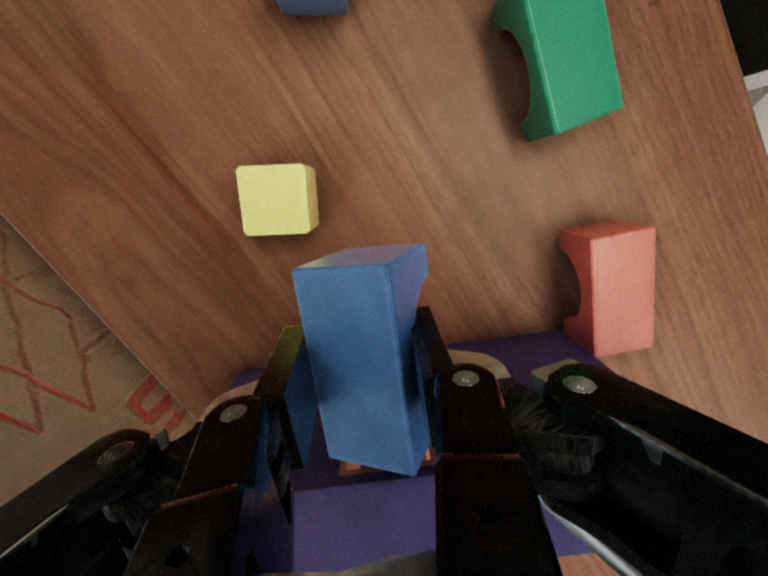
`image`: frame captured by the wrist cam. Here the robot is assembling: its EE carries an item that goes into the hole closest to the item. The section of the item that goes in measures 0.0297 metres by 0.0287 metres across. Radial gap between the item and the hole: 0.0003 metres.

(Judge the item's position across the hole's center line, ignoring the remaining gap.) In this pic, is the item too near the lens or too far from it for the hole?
Too near
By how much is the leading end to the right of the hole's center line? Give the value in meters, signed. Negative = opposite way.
0.0009
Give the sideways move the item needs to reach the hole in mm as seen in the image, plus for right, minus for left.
-0.9 mm
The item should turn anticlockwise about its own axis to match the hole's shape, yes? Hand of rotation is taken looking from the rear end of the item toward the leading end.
yes
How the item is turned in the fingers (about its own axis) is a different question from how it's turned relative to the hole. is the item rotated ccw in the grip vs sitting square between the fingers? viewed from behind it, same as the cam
no
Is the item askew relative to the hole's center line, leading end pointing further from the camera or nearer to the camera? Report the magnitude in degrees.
1.5° nearer
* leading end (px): (389, 435)
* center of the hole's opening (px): (386, 435)
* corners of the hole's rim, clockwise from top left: (351, 415), (420, 406), (430, 460), (345, 470)
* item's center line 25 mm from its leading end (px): (378, 366)
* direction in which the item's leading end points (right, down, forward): [0.13, 0.96, 0.25]
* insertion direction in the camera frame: [0.13, 0.95, 0.28]
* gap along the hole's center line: 0.0125 m
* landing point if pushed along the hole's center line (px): (394, 466)
